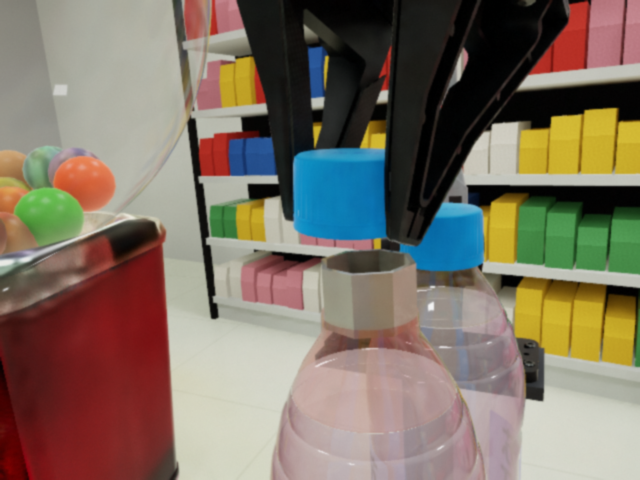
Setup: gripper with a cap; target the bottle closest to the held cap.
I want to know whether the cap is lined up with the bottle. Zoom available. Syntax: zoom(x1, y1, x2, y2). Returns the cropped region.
zoom(210, 100, 450, 340)
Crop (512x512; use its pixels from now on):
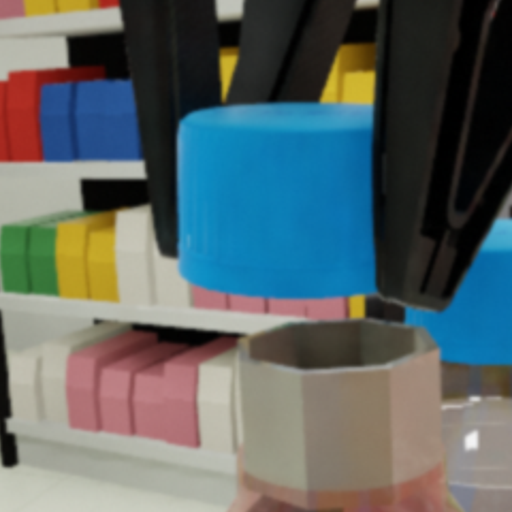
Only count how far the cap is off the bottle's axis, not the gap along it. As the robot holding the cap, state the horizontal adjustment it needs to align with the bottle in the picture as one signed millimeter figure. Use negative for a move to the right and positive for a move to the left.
-4 mm
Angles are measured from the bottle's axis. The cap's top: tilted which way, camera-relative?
Toward the camera.
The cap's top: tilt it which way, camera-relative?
Away from the camera.
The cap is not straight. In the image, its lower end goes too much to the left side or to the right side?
left
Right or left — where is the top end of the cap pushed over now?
It is pushed over to the right.
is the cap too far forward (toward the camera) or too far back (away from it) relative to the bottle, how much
too far back, 8 mm
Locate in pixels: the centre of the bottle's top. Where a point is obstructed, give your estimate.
(335, 343)
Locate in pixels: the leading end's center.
(299, 266)
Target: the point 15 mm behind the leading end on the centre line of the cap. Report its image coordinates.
(299, 149)
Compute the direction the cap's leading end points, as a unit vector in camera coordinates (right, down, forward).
[0.02, 0.96, 0.27]
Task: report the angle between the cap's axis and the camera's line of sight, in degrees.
76°
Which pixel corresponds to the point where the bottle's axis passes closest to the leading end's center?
(332, 277)
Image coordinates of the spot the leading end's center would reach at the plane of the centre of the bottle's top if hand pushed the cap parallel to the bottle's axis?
(302, 328)
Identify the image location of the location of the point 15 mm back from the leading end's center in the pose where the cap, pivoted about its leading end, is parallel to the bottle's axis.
(293, 149)
